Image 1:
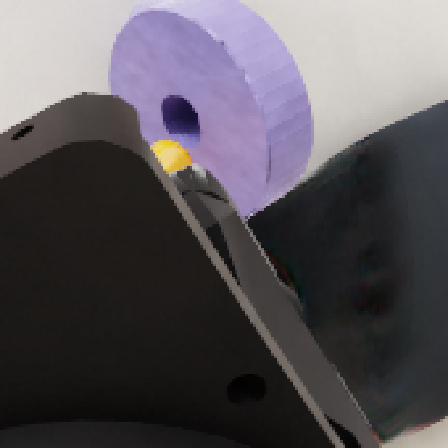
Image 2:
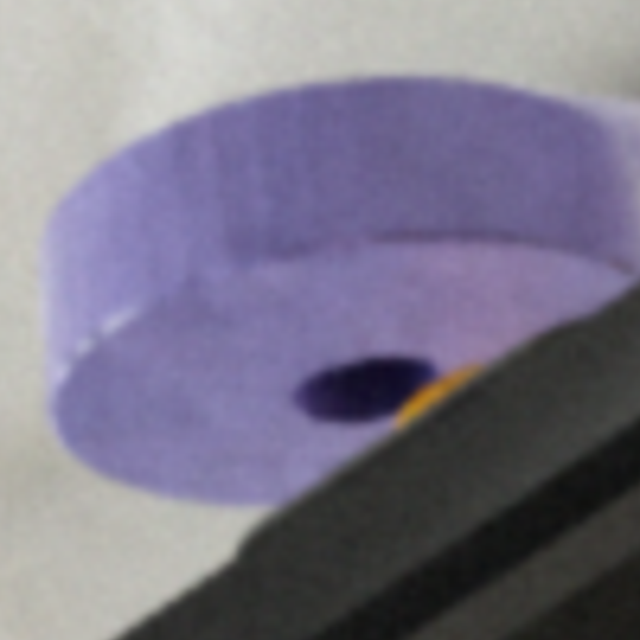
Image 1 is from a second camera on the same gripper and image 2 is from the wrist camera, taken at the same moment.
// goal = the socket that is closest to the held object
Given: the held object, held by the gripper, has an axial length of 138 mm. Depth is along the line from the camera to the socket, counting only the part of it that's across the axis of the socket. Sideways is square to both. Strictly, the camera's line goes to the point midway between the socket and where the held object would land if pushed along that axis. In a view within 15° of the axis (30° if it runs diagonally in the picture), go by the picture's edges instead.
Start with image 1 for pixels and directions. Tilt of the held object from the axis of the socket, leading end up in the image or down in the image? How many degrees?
up, 13°

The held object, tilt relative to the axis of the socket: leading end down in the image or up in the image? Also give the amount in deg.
up, 13°

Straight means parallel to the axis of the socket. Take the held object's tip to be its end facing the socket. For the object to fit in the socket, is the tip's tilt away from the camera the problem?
No

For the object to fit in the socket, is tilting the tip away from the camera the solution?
Yes

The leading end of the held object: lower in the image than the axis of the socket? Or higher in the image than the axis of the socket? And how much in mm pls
lower, 7.5 mm

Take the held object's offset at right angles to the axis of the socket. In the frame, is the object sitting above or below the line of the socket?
Below
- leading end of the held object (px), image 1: (181, 156)
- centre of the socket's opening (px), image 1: (180, 121)
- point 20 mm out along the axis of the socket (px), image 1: (113, 152)
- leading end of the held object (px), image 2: (450, 393)
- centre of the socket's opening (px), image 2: (370, 391)
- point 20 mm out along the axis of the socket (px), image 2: (402, 608)
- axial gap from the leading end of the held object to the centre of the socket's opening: 3.0 mm
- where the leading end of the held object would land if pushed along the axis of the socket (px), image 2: (445, 362)
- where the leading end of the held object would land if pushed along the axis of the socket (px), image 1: (191, 151)
